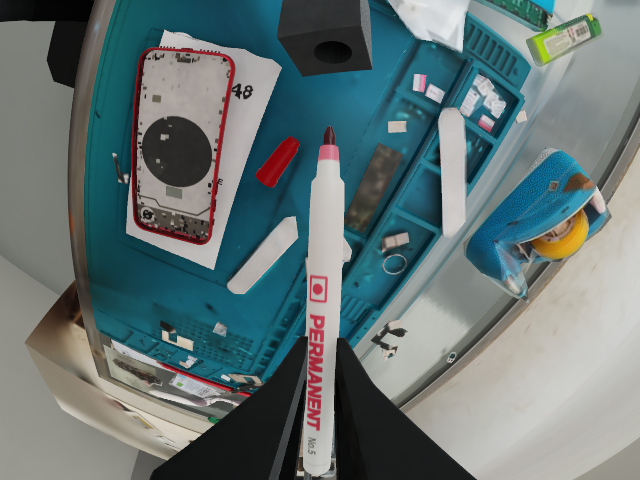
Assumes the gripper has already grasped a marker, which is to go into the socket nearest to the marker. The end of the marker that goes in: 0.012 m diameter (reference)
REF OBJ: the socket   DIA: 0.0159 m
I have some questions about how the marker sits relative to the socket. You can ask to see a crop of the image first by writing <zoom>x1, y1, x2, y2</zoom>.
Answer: <zoom>210, 0, 440, 230</zoom>
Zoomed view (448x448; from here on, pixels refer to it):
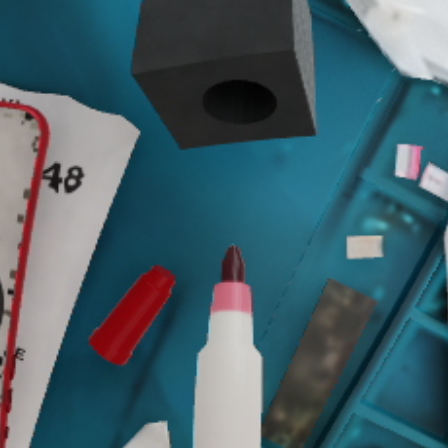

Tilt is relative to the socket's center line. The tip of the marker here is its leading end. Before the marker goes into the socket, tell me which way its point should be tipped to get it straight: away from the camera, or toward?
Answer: Away

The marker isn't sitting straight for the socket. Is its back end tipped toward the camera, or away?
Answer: Away

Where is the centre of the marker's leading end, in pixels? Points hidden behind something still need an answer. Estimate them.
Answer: (233, 244)

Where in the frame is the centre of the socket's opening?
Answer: (239, 103)

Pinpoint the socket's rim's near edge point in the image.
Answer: (240, 79)

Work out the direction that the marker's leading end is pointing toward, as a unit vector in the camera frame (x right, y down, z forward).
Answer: [0.04, -1.00, -0.02]

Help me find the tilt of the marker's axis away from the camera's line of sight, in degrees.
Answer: 70°

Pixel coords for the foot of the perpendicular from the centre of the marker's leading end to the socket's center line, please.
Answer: (234, 245)

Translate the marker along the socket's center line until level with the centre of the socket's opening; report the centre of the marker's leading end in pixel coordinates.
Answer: (238, 102)
